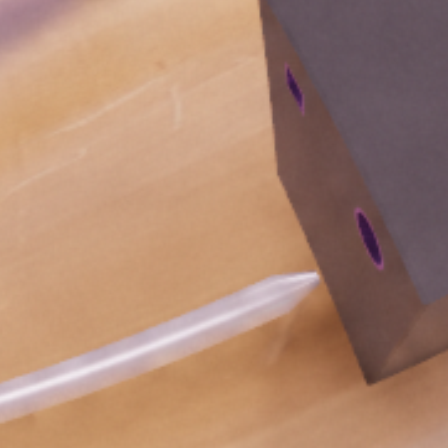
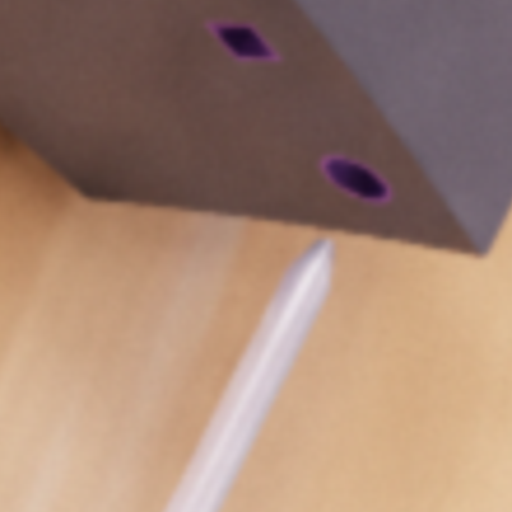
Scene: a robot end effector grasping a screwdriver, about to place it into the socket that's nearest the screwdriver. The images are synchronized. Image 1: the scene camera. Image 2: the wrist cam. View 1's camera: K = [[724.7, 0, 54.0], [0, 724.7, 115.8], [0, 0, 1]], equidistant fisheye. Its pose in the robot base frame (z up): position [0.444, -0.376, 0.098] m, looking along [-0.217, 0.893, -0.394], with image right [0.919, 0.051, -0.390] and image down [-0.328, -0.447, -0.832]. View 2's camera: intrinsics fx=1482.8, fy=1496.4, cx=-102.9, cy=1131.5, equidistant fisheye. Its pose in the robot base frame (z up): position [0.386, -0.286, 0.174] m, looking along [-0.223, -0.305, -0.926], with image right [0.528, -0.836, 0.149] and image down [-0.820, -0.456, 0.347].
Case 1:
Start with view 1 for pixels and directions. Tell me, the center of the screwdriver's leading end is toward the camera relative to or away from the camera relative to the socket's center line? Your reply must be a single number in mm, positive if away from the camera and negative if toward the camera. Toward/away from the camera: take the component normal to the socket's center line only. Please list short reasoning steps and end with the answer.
View 1: leading end at (317, 276), socket at (369, 238)
View 2: leading end at (327, 241), socket at (356, 179)
Let g be the gap along the axis, d the offset away from view 1's camera, and s the offset downward in view 1
s ≈ 1.6 mm
In view 1 it looks 6.7 mm out along the axis: 0.98 g + 0.21 d = 6.7
In view 2 it looks 0.2 mm across the axis (right is positive): -0.9 d + 0.44 s = 0.2
Solving: g = 6.7 mm, d = 0.6 mm
Answer: 0.6
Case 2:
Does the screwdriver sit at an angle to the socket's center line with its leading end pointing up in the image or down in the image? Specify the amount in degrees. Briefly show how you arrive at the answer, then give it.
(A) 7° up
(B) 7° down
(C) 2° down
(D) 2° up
Leading end at (317, 276)
30 mm back along its center line: (64, 381)
If it were straight, that would be at (60, 372)
The difference has a component of 9.7 px down in the image
At about 8.83 px/mm, that's 9.7 / 8.83 = 1.1 mm
Its back end leans asin(1.1 / 30) = 2° that way, so its leading end points up in the image
Answer: D
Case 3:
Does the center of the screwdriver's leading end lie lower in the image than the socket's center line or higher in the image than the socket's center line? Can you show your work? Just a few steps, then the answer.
Leading end at (317, 276), socket at (369, 238)
Gap along the axis ≈ 6.7 mm
Pushed straight in, it lands at (373, 252)
Its miss has a component of 14.9 px down in the image
Scale that way ≈ 9.1 px/mm
Offset = 14.9 / 9.1 = 1.6 mm
Answer: lower
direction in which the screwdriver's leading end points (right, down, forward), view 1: [0.91, -0.41, -0.13]
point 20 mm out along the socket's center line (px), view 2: (269, 348)
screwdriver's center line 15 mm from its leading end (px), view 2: (261, 371)
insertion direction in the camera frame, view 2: [0.44, -0.86, -0.25]
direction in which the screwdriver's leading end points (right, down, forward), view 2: [0.43, -0.85, -0.29]
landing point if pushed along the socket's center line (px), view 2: (355, 187)
